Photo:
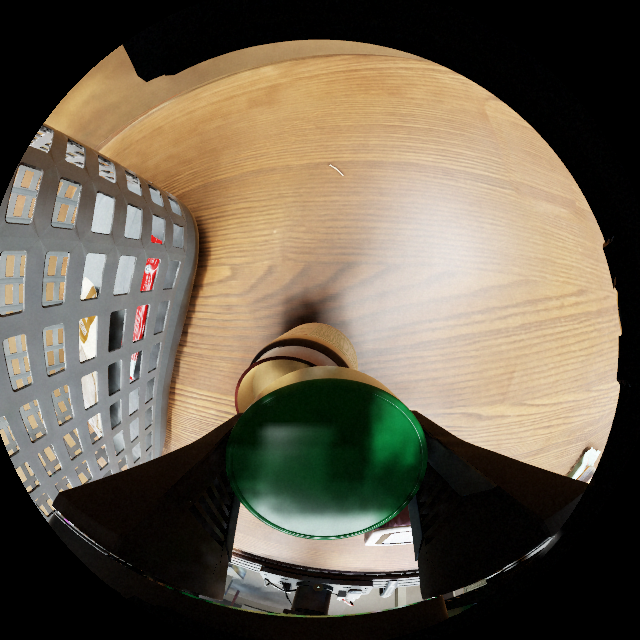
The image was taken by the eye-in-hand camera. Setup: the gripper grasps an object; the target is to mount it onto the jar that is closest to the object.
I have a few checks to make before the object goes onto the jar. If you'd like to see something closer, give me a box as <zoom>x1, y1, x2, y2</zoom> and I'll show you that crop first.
<zoom>140, 260, 500, 620</zoom>
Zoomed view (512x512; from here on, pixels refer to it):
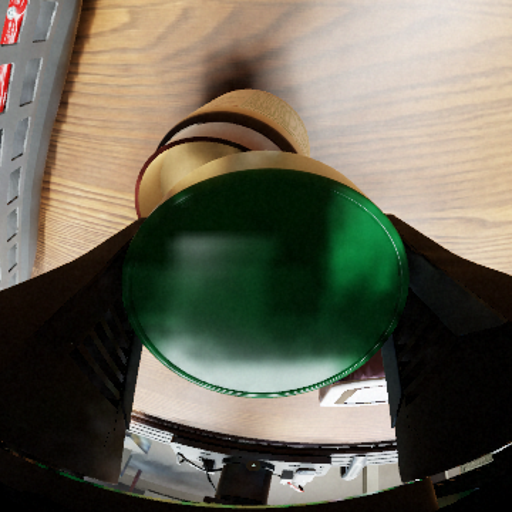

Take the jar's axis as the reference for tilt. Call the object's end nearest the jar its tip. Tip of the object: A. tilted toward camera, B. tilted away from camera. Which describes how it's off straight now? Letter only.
B

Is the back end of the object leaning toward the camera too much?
Yes

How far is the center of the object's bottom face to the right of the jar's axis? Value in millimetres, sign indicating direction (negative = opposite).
20.6

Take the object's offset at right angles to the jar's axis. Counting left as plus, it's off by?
-20.6 mm

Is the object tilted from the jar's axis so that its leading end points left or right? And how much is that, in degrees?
5° left

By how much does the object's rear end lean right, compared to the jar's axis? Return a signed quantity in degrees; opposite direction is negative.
5

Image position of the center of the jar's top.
(211, 218)

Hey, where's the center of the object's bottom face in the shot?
(264, 268)

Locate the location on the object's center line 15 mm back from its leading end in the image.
(266, 297)

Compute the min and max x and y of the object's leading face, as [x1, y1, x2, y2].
[144, 151, 382, 353]

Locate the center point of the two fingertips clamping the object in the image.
(263, 239)

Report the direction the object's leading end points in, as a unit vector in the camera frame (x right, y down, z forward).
[-0.01, 0.04, 1.00]

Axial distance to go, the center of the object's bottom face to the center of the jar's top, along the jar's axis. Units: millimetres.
22.7 mm

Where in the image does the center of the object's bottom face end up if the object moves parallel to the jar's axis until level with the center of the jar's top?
(273, 226)

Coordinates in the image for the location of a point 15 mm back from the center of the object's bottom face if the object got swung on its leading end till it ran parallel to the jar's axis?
(256, 305)
